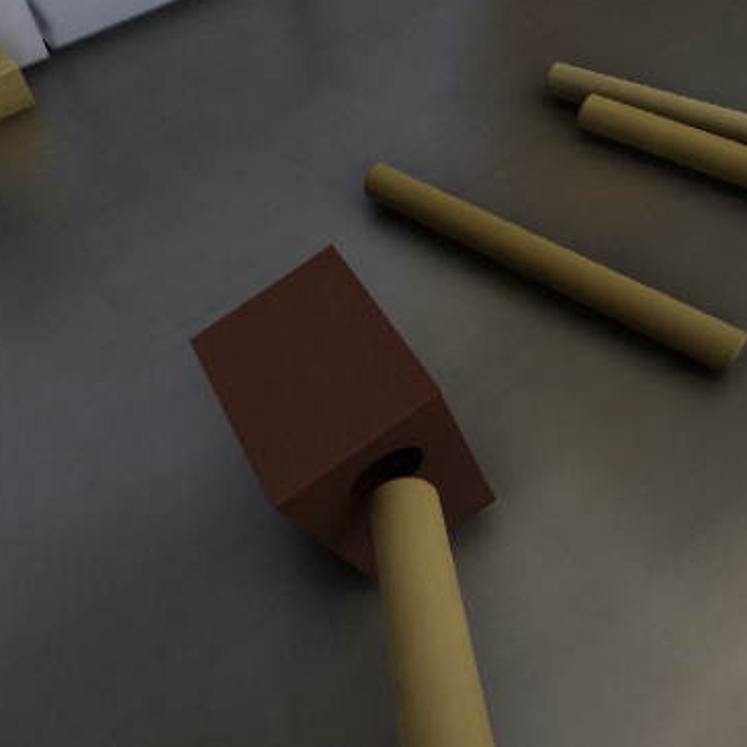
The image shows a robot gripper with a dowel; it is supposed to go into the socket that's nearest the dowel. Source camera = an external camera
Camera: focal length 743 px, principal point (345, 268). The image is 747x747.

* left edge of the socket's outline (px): (349, 500)
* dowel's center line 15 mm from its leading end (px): (422, 607)
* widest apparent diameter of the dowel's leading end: 69 px
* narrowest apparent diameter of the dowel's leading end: 40 px
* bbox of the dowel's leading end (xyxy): [368, 475, 436, 516]
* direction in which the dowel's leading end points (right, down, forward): [-0.10, -0.62, 0.78]
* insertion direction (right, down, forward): [-0.47, -0.64, 0.61]
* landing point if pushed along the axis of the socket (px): (388, 474)

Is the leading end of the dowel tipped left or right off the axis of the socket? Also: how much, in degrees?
19° right

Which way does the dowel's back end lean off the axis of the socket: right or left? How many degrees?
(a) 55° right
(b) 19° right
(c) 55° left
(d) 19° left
d

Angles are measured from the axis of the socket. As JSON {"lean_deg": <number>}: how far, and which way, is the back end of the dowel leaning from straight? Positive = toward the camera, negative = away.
{"lean_deg": 15}
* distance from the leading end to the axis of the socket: 0.3 mm
